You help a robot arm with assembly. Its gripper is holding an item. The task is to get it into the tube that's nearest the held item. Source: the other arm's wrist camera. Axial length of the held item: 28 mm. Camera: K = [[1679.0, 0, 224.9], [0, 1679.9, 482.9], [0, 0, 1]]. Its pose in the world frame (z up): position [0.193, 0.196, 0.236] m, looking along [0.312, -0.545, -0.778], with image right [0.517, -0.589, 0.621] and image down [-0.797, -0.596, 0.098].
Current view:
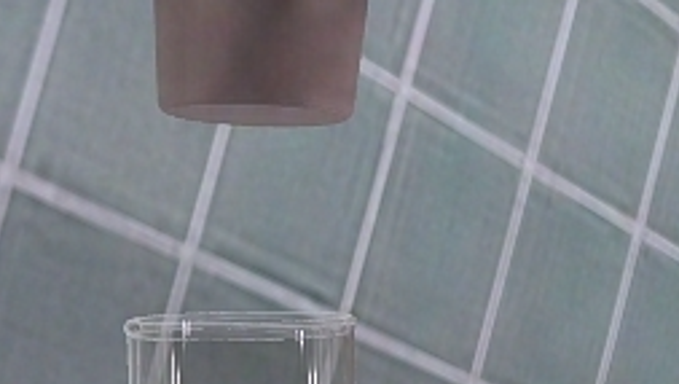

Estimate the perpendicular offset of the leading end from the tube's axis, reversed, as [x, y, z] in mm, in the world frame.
[1.9, -2.0, -5.8]
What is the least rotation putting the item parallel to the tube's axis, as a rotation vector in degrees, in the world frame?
[0, 0, 5]
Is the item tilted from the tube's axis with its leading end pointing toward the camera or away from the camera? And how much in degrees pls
3 degrees toward
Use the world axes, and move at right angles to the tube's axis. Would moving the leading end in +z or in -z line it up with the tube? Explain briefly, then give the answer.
Move right ≈ -1.5 mm, along [0.53, -0.57, 0.63]
Move away from the camera ≈ 6.2 mm, along [0.43, -0.46, -0.78]
z: -1.5 × 0.63 + 6.2 × -0.78 = -5.8 mm
Answer: -z
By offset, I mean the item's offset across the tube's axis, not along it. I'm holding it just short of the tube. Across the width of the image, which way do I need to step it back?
To the left.
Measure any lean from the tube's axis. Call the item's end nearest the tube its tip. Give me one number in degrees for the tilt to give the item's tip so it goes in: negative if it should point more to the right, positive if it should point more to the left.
-4°
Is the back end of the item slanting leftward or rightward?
It slants rightward.
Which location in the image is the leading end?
(255, 116)
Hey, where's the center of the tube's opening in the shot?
(240, 318)
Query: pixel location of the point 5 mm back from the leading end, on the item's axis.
(258, 51)
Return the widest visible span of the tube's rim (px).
200
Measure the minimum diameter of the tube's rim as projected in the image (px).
10
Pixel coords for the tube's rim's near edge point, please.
(239, 323)
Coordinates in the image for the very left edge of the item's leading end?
(156, 112)
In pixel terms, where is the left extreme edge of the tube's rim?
(139, 320)
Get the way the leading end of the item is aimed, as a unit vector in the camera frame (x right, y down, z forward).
[-0.04, 0.99, 0.10]
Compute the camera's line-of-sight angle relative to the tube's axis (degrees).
87
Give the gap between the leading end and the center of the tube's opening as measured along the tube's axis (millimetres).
16.1
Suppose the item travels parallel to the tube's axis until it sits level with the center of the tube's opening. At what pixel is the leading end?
(258, 321)
